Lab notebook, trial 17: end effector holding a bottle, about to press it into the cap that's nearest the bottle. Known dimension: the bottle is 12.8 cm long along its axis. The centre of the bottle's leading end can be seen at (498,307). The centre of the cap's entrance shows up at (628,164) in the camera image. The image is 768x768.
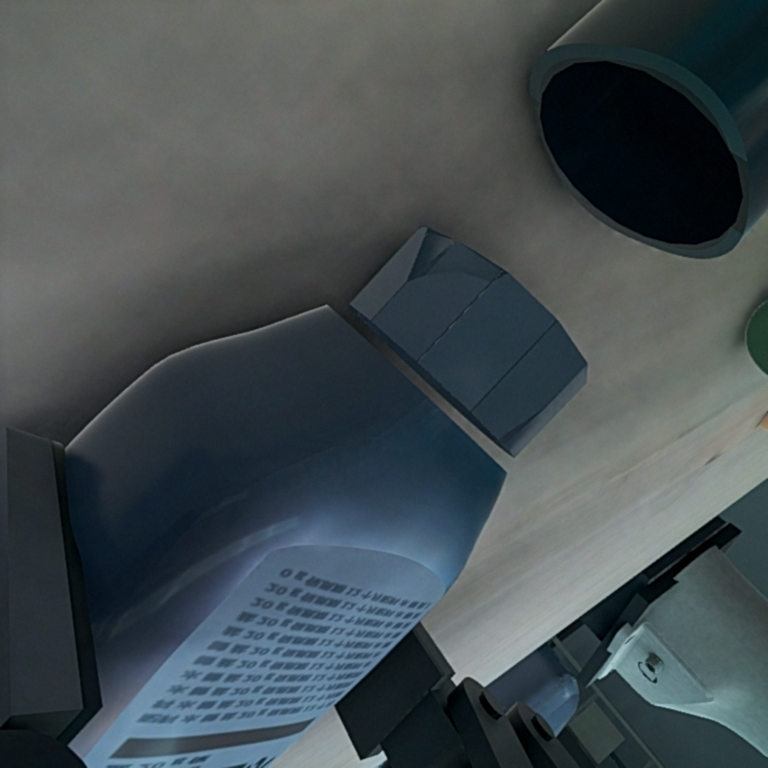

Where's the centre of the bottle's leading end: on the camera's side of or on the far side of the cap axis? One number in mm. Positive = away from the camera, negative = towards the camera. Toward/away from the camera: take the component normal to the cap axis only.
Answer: 0.3
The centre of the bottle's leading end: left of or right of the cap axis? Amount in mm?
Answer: right, 0.4 mm
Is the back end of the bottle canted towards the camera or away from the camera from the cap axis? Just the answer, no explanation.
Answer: towards
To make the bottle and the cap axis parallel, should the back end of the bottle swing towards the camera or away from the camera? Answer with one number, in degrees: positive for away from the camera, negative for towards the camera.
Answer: 3.6
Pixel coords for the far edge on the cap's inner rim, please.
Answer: (591,204)
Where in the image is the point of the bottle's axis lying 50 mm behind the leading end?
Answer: (286,533)
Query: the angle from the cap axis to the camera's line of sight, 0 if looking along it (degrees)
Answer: 60.7°
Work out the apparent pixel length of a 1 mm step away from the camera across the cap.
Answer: 3.9
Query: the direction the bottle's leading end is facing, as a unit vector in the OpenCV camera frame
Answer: [0.68, -0.73, -0.03]
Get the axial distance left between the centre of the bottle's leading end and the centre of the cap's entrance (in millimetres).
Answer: 28.9 mm
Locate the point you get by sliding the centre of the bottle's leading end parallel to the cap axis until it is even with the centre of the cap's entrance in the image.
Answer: (629,166)
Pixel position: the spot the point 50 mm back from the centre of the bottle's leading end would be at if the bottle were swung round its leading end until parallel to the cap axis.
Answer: (291,528)
